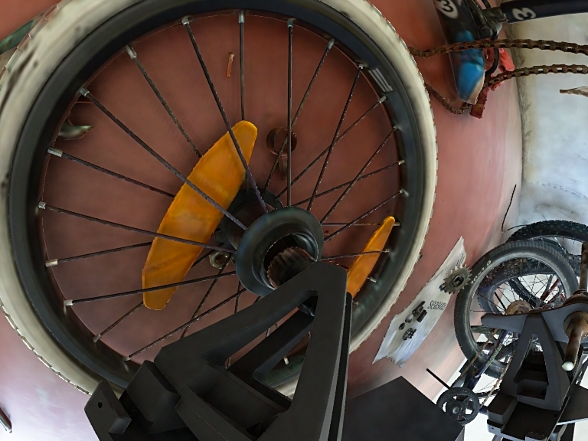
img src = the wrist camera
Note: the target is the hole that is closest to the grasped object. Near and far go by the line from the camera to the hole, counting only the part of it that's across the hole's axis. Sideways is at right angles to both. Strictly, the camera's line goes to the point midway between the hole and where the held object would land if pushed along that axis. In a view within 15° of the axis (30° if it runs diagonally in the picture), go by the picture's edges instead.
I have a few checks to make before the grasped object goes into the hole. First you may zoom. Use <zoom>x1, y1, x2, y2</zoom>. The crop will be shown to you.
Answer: <zoom>200, 190, 340, 330</zoom>
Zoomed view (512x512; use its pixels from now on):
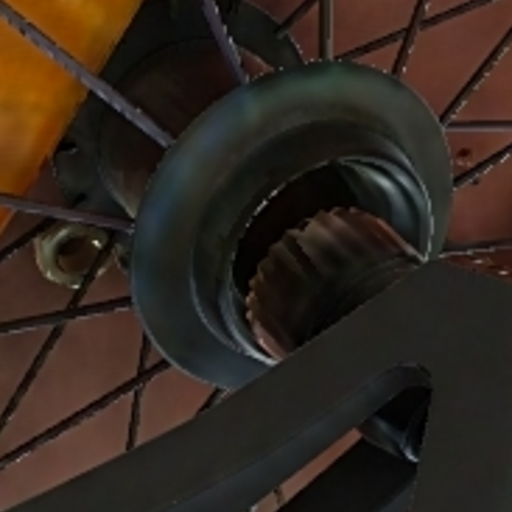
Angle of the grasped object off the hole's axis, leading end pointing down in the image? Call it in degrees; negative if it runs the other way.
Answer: 0
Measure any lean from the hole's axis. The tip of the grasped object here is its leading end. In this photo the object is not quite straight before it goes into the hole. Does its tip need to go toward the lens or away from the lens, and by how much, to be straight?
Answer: Away from the lens, 11°
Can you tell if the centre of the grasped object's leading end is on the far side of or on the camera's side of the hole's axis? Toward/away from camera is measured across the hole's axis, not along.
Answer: camera's side
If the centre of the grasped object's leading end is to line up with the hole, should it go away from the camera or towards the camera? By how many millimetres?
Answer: away, 9.4 mm
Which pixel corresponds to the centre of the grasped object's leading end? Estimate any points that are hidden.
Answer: (310, 272)
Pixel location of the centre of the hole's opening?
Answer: (332, 264)
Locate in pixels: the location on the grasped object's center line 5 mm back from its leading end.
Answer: (331, 292)
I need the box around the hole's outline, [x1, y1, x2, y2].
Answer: [231, 161, 423, 358]
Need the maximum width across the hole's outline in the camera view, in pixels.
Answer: 222 px
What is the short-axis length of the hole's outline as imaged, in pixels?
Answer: 164 px
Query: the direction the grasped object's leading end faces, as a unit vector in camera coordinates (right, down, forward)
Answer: [-0.60, -0.45, 0.66]
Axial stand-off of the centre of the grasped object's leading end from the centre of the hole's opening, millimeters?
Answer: 8.1 mm
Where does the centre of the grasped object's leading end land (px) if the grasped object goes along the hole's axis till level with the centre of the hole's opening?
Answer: (284, 246)
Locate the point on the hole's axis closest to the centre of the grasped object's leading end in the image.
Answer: (360, 289)
